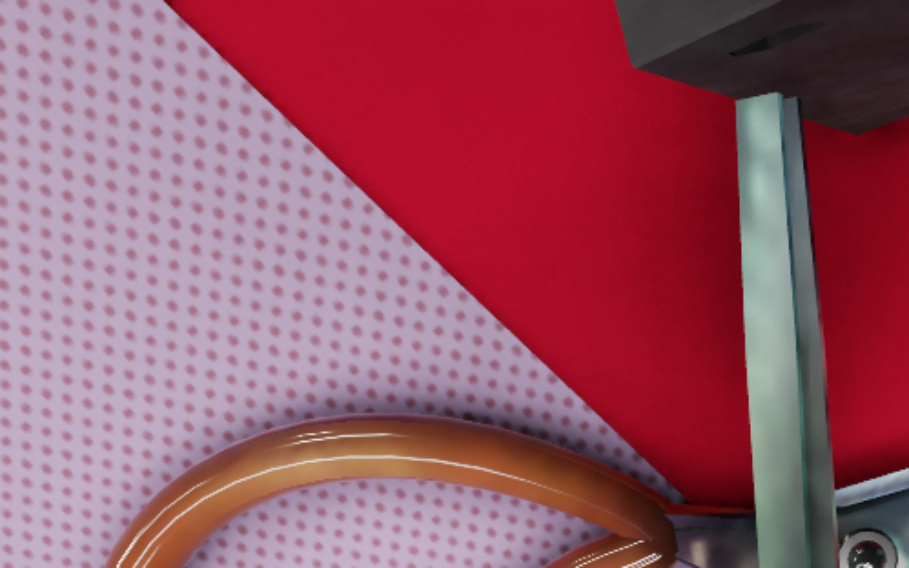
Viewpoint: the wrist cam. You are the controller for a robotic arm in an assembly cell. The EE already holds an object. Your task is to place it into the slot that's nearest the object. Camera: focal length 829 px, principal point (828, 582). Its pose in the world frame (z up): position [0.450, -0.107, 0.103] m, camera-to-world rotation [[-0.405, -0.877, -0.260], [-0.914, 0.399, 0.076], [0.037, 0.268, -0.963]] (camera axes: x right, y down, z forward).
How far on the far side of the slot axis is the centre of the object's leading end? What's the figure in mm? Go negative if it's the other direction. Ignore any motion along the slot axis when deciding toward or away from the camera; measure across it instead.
0
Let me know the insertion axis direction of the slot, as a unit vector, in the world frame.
[0.98, -0.20, 0.00]
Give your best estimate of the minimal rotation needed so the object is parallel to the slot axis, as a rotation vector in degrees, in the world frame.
[0, -2, 9]
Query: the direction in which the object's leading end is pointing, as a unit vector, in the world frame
[0.93, -0.35, -0.03]
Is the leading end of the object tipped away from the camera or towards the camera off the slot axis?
away
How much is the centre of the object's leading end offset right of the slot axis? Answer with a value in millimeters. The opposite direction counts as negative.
-2
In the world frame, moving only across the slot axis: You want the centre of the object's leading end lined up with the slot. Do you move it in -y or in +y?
-y
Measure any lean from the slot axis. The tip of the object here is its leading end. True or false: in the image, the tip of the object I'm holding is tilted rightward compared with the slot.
True
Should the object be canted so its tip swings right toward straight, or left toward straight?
Left
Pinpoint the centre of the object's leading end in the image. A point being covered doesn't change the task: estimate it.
(767, 96)
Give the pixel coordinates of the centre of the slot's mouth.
(777, 39)
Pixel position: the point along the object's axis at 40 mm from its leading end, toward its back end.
(793, 481)
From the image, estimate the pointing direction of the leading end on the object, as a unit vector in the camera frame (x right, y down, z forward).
[-0.06, -0.97, -0.24]
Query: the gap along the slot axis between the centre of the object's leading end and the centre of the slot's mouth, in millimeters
5 mm
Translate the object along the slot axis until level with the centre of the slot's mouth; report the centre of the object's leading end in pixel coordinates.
(756, 43)
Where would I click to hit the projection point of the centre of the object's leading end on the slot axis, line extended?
(788, 92)
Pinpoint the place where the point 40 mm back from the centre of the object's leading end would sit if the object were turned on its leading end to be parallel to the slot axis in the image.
(849, 471)
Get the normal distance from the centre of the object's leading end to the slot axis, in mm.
2 mm
